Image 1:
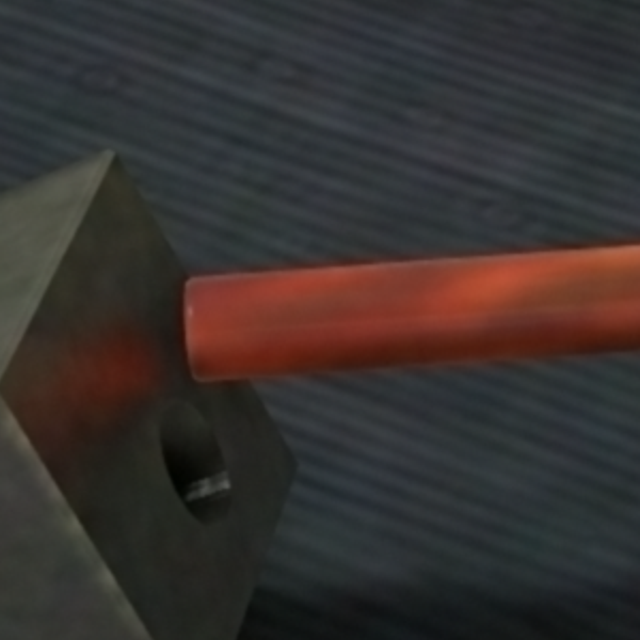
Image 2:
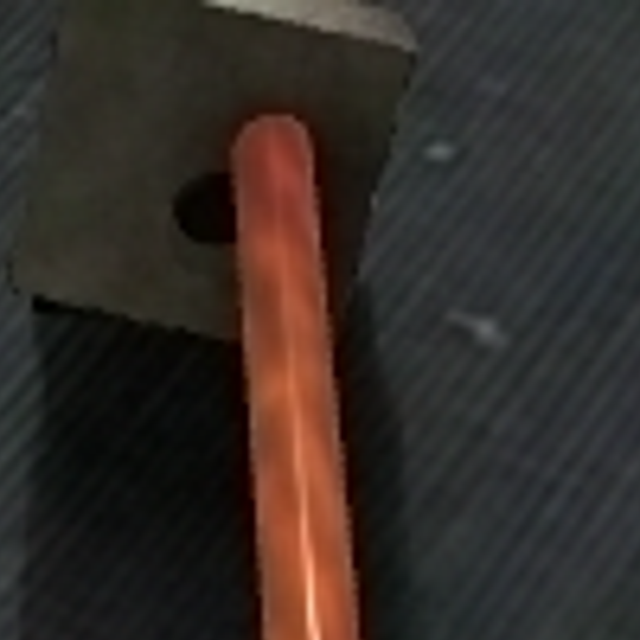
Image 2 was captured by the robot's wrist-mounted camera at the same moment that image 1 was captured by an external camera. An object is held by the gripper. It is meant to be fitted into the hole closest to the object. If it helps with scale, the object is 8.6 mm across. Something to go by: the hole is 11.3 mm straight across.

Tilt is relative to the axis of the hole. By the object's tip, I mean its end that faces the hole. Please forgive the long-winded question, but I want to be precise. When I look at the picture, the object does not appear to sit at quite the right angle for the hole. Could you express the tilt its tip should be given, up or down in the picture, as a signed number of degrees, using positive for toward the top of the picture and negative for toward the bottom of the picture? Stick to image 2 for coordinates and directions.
-23°
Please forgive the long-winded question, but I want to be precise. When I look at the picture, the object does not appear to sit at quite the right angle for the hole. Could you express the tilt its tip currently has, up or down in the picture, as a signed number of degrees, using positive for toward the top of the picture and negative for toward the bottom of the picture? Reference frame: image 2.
+23°
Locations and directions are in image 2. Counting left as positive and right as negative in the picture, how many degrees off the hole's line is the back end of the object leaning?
-5°
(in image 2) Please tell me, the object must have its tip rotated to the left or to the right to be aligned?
To the right.
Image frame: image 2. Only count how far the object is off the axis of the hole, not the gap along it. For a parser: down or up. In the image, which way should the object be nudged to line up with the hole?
down
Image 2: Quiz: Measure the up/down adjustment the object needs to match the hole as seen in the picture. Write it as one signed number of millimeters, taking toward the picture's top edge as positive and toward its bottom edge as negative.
-9 mm
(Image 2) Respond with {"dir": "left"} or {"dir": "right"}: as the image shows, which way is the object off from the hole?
{"dir": "right"}
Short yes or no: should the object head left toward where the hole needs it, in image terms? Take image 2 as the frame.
Yes
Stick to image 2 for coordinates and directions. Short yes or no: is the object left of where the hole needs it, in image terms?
No
